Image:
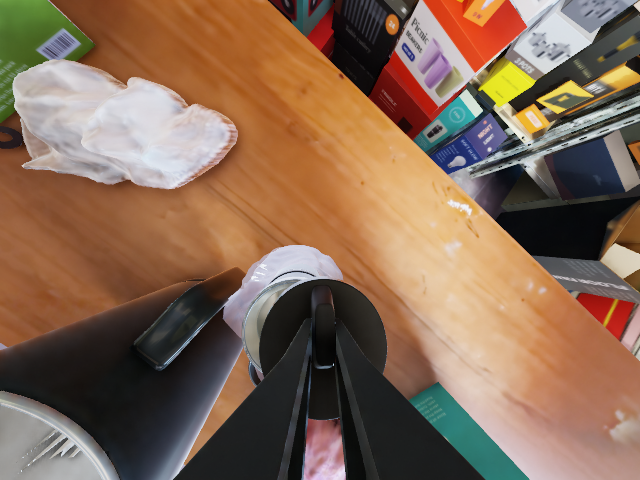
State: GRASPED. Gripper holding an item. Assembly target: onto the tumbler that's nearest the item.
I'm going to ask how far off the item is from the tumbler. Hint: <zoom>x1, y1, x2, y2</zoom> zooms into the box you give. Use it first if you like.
<zoom>150, 200, 420, 470</zoom>
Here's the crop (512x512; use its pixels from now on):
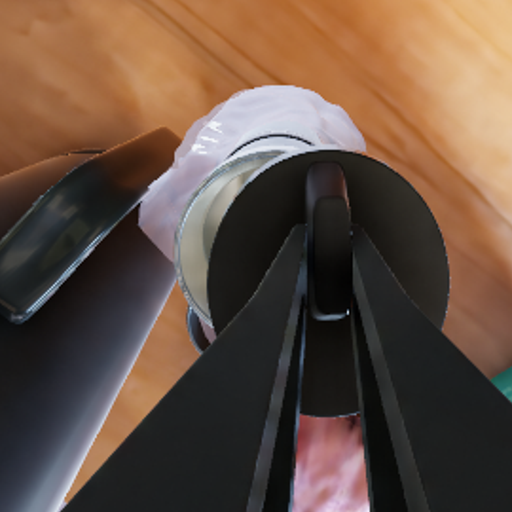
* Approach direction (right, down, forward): [-0.10, -0.02, 0.99]
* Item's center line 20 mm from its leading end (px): [331, 276]
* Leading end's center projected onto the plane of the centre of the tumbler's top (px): [323, 245]
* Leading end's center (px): [326, 258]
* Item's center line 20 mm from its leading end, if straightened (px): [334, 295]
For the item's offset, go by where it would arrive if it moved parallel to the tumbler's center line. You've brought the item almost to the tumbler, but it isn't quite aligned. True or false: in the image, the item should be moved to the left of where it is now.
True
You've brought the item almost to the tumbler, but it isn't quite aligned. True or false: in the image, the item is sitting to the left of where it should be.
False
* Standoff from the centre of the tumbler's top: 9.1 mm
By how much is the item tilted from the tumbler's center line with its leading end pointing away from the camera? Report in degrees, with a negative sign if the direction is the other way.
14
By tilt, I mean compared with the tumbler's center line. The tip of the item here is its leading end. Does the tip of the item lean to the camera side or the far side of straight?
It leans to the far side, by 14°.
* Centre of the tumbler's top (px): [274, 248]
